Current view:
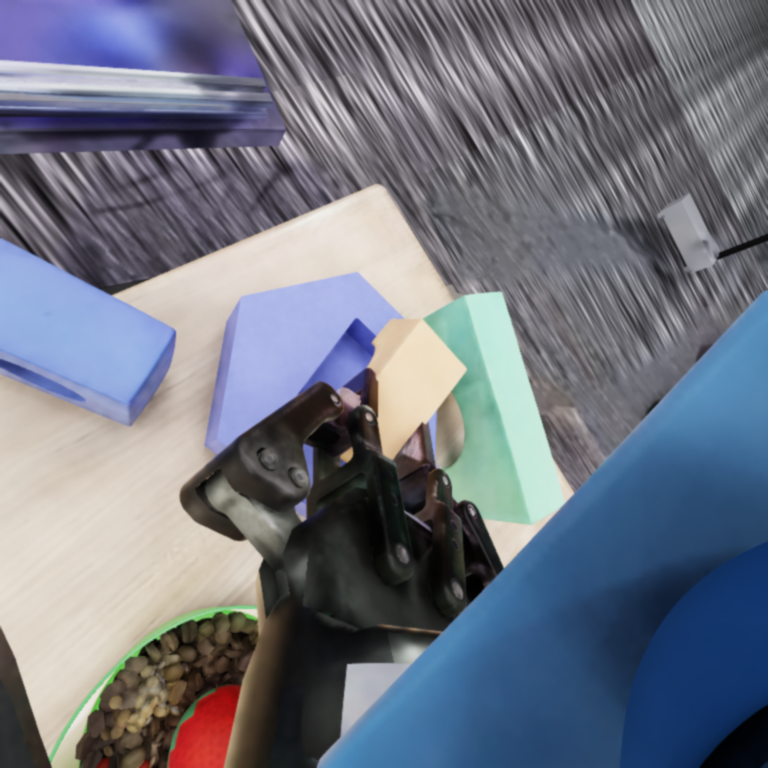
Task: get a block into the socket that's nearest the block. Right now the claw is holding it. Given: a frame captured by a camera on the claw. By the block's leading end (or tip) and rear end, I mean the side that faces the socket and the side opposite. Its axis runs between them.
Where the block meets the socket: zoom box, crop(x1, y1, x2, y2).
crop(170, 220, 470, 520)
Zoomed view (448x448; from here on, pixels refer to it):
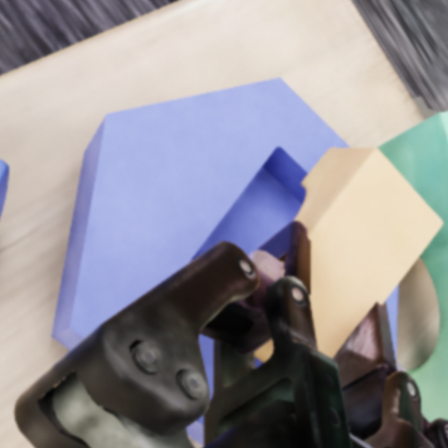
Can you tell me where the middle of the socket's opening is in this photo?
(264, 250)
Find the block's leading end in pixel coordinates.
(301, 253)
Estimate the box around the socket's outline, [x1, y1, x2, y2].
[159, 145, 350, 368]
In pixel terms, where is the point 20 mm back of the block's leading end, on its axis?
(322, 262)
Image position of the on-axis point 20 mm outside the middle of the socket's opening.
(288, 240)
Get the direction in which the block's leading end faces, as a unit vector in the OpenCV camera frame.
[-0.40, -0.14, 0.91]
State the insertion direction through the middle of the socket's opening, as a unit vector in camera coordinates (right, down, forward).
[-0.51, 0.19, 0.84]
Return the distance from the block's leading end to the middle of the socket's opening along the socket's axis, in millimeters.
14
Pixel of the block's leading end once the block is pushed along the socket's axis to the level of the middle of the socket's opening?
(284, 260)
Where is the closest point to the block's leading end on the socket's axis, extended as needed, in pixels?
(281, 243)
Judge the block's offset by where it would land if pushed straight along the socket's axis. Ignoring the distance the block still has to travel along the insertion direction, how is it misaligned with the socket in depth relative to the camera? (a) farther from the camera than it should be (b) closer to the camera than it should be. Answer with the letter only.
a
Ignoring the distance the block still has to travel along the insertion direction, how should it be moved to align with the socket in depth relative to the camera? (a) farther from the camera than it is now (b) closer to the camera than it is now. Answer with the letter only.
b
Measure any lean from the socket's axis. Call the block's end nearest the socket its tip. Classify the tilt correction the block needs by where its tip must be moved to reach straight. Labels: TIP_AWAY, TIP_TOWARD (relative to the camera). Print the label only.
TIP_TOWARD
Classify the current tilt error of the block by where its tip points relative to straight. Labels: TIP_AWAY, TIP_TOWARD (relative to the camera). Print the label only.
TIP_AWAY
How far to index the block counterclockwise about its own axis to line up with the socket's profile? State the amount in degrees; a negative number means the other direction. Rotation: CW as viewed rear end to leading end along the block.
-2.2
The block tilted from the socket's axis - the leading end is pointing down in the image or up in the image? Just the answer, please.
Up
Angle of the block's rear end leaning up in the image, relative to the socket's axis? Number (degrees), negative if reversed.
-15.8
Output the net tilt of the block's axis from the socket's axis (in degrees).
21.0
